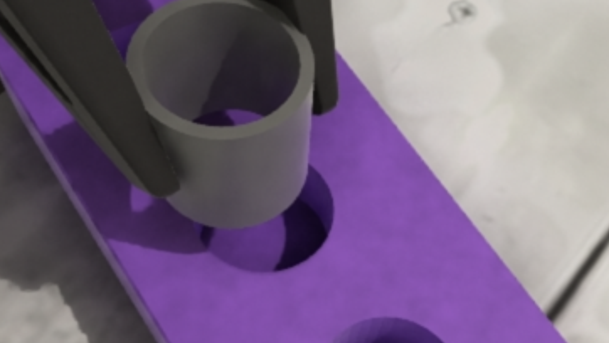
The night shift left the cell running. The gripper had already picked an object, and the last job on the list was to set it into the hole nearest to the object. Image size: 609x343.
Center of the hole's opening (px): (264, 208)
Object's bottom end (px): (232, 161)
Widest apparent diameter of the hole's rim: 142 px
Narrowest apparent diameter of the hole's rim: 123 px
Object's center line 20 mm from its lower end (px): (224, 81)
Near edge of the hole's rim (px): (267, 272)
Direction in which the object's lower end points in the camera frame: [-0.16, 0.43, 0.89]
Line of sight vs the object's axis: 31°
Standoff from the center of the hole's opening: 13.1 mm
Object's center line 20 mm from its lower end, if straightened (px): (226, 81)
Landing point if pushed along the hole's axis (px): (235, 202)
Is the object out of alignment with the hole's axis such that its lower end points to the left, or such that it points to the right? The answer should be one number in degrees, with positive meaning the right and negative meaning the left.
1
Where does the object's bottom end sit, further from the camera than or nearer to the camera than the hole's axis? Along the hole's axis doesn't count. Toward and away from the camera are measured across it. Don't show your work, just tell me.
Further
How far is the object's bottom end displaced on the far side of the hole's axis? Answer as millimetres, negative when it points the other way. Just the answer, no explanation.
1.3
